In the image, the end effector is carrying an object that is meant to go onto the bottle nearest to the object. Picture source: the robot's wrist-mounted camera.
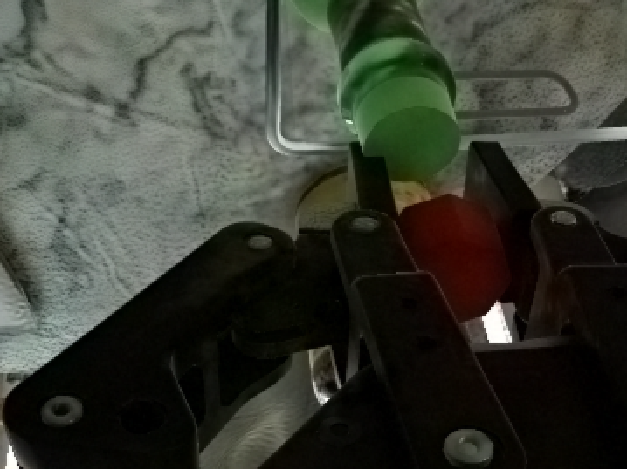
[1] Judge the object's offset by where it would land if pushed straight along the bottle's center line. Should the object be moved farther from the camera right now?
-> No
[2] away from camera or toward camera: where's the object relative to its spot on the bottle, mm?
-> away from camera, 9.2 mm
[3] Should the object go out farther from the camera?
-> No
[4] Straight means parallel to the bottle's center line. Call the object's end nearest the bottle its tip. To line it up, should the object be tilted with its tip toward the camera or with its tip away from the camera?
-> Tilt it 12° with its tip toward the camera.
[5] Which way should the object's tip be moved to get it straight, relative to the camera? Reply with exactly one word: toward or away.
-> toward
